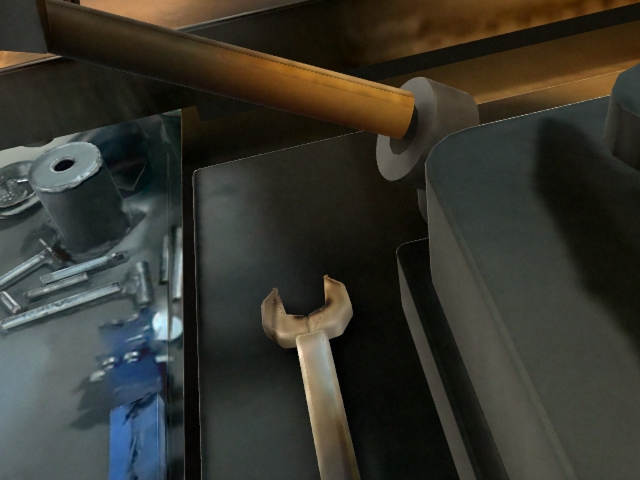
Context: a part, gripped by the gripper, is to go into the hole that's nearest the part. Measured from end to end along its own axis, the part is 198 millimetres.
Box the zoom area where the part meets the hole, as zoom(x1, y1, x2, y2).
zoom(240, 30, 480, 270)
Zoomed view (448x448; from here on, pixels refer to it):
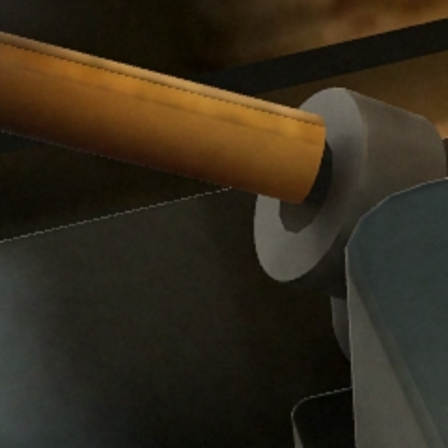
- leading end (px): (307,160)
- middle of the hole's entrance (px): (305,185)
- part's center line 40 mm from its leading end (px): (32,90)
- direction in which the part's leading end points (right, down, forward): [0.96, 0.20, 0.19]
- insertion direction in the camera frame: [0.90, 0.19, 0.40]
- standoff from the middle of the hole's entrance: 4.1 mm
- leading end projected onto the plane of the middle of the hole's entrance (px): (331,168)
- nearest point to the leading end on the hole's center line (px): (281,177)

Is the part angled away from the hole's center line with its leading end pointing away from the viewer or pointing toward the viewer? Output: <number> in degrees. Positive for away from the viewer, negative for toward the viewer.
-12

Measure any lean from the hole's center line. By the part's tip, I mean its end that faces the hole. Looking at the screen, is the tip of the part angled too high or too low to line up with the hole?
Too high

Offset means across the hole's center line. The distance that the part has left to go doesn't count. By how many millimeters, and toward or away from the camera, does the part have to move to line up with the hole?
6.0 mm away from the camera.
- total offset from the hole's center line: 7.0 mm
